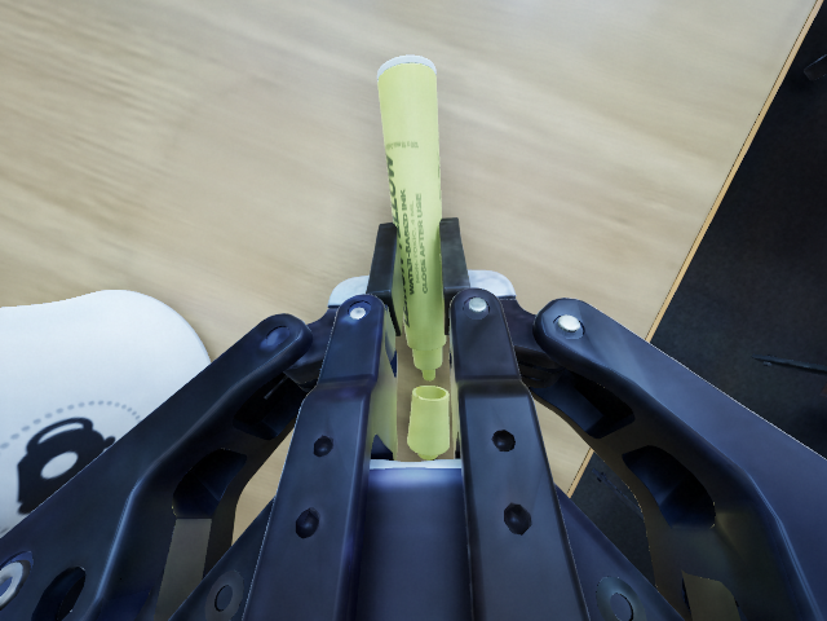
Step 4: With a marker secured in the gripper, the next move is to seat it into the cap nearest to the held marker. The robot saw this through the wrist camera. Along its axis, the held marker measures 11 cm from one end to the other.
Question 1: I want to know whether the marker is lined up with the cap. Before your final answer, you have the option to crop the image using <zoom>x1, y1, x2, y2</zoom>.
<zoom>360, 300, 490, 430</zoom>
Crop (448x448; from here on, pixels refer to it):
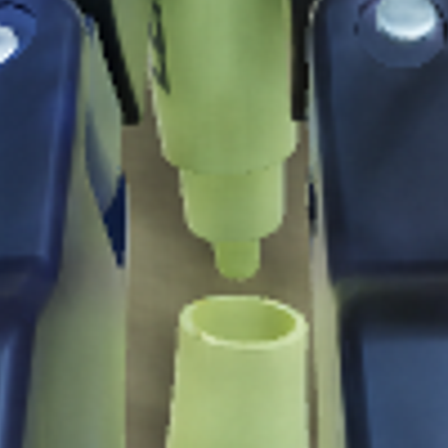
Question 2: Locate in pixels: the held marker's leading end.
(239, 280)
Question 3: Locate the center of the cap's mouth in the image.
(242, 319)
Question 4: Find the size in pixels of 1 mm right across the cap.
8.0
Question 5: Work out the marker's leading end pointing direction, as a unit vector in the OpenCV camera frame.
[0.08, 0.95, 0.31]
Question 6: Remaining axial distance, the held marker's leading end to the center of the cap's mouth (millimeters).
3.9 mm
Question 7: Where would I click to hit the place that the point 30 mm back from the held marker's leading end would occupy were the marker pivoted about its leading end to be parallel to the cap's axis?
(249, 48)
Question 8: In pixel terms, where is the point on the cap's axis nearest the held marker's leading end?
(244, 289)
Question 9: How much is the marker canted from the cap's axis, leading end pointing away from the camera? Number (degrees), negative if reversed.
13.4
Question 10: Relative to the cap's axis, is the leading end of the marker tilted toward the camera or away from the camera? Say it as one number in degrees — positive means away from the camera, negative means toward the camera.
13.4
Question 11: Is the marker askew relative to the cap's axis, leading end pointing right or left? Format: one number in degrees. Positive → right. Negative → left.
5.8
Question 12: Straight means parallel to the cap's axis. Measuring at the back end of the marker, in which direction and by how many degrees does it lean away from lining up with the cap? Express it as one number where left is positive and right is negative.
+5.8°
